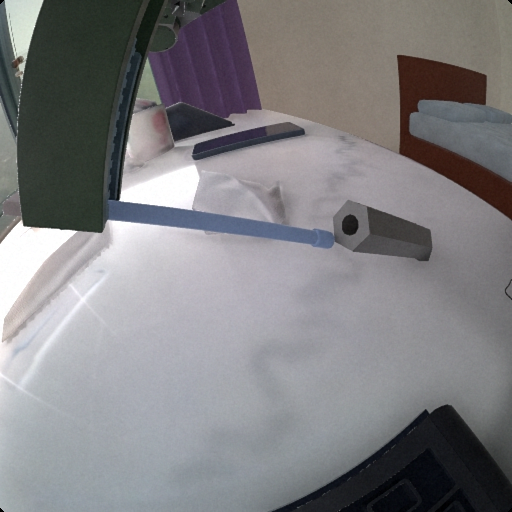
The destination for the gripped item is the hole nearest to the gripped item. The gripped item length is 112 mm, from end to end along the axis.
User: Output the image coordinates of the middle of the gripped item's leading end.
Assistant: [329, 240]
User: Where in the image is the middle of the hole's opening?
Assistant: [350, 224]
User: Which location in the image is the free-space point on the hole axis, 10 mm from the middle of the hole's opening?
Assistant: [331, 220]
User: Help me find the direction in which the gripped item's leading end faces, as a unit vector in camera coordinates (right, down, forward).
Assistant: [0.90, 0.11, 0.41]
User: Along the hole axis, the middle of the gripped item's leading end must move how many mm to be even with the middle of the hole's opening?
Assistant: 0.9 mm
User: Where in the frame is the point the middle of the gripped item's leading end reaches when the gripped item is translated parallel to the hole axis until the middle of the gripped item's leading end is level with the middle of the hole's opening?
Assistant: [330, 240]
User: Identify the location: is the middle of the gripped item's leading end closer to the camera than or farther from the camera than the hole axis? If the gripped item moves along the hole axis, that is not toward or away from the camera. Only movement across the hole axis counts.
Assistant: farther
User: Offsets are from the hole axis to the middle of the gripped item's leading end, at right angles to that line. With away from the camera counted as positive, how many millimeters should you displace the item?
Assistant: -8.4 mm
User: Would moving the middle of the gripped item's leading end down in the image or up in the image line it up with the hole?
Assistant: up
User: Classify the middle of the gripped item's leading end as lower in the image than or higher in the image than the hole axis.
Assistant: lower
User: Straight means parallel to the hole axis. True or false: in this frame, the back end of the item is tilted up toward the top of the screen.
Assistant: True
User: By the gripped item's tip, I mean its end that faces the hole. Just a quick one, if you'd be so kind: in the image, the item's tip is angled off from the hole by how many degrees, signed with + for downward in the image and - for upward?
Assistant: +2°
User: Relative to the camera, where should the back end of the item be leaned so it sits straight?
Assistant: Toward the camera
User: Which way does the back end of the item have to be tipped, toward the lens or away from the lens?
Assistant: Toward the lens
